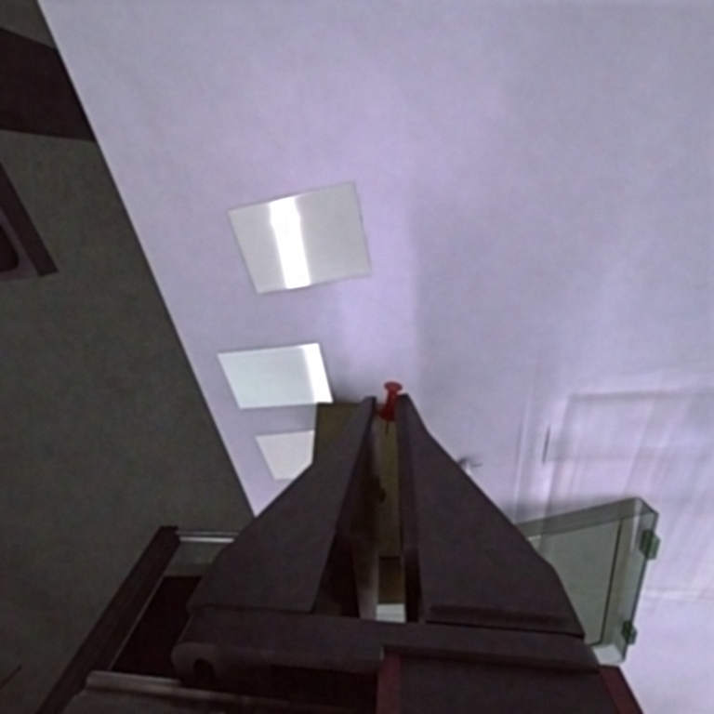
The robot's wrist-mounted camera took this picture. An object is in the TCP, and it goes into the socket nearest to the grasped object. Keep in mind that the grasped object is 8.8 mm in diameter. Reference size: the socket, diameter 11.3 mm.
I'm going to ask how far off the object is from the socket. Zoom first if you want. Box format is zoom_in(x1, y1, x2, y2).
zoom_in(290, 340, 490, 540)
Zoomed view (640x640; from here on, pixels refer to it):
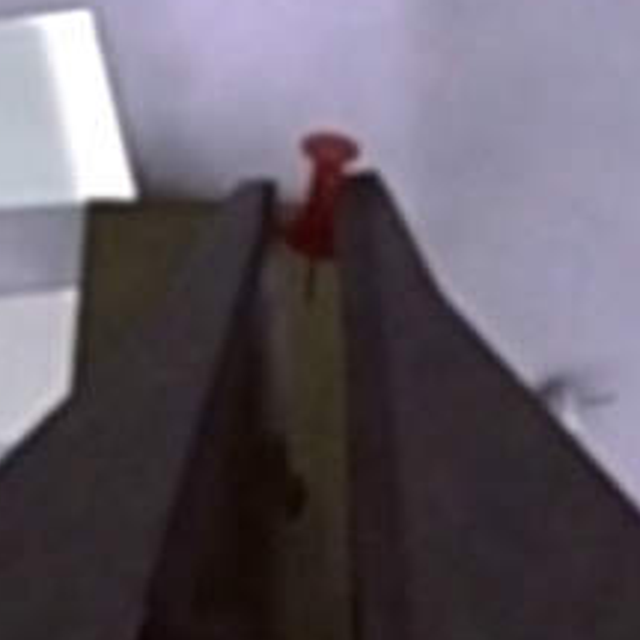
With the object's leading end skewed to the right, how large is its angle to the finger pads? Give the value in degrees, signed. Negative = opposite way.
-9
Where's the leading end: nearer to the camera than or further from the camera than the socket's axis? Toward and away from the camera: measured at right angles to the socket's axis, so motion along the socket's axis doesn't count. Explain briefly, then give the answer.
Leading end at (308, 306), socket at (265, 490)
Gap along the axis ≈ 31.0 mm
Pushed straight in, it lands at (282, 483)
Its miss has a component of 9.6 px further from the camera
Scale that way ≈ 6.16 px/mm
Offset = 9.6 / 6.16 = 1.6 mm
=> Further
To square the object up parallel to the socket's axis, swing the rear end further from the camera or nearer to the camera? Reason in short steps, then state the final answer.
If it were straight, the object would be seen about 49° from end-on
It's seen about 54° from end-on
Its rear end leans 54 - 49 = 5° further from the camera, so its leading end points nearer to the camera
=> Nearer
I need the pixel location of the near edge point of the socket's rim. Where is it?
(260, 526)
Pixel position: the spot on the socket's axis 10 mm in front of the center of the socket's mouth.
(273, 436)
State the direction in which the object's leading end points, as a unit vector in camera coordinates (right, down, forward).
[-0.08, 0.91, 0.40]
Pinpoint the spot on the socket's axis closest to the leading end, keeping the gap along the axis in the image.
(290, 312)
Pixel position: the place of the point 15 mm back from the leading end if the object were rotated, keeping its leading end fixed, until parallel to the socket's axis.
(322, 205)
